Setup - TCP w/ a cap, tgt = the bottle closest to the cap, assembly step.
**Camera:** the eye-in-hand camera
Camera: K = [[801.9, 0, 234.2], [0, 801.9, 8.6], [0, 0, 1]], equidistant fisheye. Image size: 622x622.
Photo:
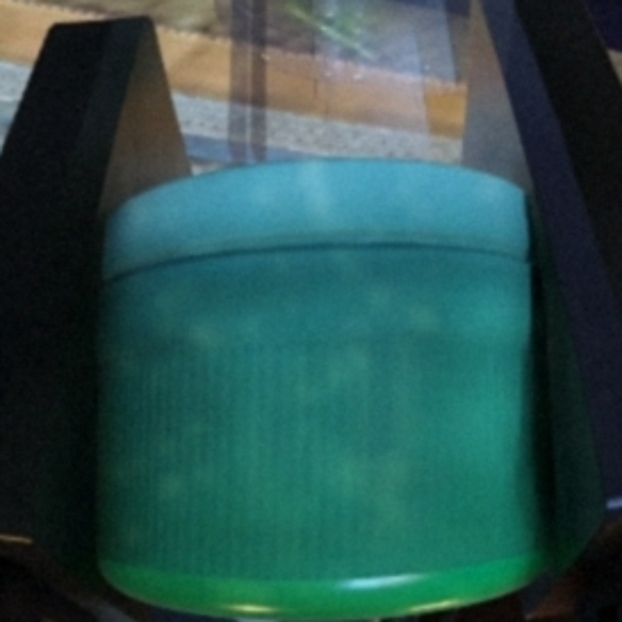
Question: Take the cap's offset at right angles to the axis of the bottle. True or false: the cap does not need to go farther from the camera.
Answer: False
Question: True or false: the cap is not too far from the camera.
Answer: True
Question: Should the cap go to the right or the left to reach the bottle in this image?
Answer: The right
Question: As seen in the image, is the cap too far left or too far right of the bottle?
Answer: Too far left
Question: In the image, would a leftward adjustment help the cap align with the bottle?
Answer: No
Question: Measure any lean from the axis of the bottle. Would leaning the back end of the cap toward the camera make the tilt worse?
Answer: No
